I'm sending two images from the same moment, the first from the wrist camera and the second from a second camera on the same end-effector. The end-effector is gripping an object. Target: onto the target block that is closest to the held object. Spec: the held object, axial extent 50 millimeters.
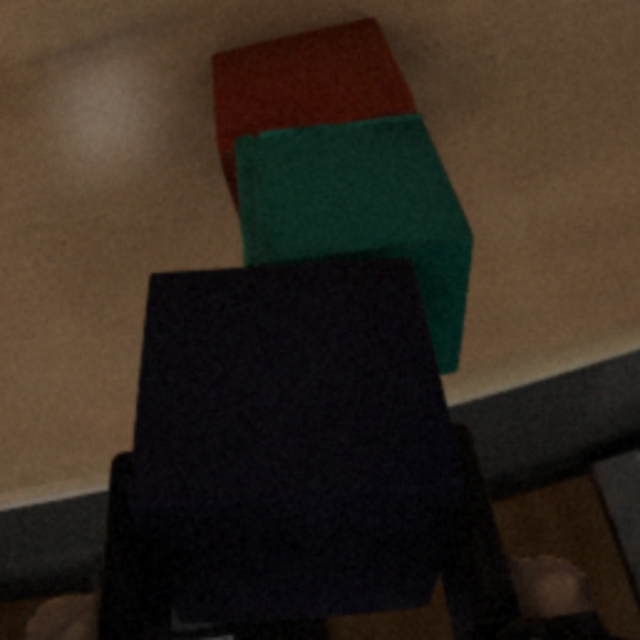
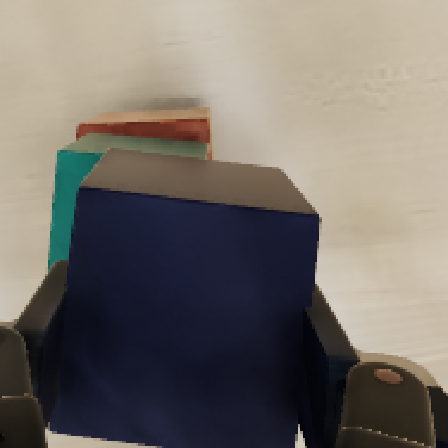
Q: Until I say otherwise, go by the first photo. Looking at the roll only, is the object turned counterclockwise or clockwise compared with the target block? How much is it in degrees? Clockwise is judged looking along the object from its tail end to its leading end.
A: 2.7 degrees clockwise

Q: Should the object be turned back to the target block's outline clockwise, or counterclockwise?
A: counterclockwise

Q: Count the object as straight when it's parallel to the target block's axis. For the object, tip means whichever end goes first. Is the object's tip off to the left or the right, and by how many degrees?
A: The right, 3.3°

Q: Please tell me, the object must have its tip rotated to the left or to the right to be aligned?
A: To the left.

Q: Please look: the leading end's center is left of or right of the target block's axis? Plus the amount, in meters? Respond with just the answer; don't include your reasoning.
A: 0.017 m left

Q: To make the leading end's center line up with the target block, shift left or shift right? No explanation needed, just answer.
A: Right
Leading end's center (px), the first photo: [285, 349]
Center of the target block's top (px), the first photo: [363, 326]
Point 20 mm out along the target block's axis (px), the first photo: [380, 400]
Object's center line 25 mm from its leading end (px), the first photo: [292, 449]
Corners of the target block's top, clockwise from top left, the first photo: [243, 266], [475, 234], [460, 374], [267, 403]
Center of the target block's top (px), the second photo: [127, 232]
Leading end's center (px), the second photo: [184, 244]
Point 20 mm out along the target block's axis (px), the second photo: [115, 254]
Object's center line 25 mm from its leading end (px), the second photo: [185, 277]
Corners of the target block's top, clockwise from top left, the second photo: [55, 148], [211, 161], [201, 318], [43, 302]
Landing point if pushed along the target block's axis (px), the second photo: [185, 240]
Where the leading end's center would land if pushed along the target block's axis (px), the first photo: [283, 335]
